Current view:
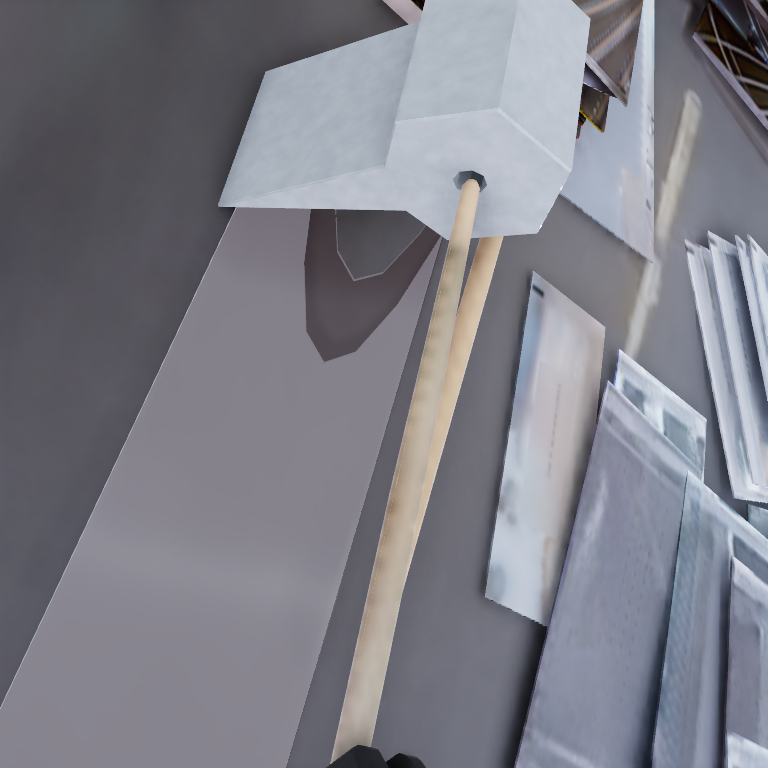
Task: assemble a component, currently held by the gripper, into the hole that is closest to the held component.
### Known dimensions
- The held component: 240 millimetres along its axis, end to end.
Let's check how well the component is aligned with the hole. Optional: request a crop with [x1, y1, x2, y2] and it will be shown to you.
[340, 120, 550, 330]
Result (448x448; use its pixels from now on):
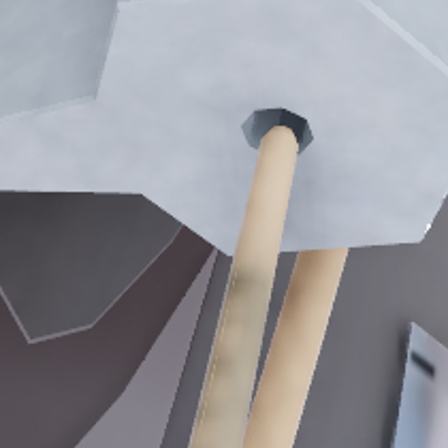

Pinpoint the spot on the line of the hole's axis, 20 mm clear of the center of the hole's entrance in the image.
(241, 317)

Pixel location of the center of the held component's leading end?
(282, 132)

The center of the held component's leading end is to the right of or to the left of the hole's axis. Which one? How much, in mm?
0.4 mm right

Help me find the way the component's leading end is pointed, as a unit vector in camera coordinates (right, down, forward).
[0.21, -0.91, 0.35]

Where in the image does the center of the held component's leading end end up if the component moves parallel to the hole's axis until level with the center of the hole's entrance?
(285, 114)

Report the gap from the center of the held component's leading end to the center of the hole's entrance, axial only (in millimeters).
2.0

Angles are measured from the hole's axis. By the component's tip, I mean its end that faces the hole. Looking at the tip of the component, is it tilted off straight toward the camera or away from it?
Toward

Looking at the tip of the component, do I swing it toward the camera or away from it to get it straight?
Away

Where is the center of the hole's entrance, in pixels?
(277, 132)

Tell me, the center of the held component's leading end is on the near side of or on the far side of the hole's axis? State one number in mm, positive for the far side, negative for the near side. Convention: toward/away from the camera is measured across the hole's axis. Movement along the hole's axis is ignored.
-2.4

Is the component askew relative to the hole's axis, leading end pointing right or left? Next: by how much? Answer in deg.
1 degree right
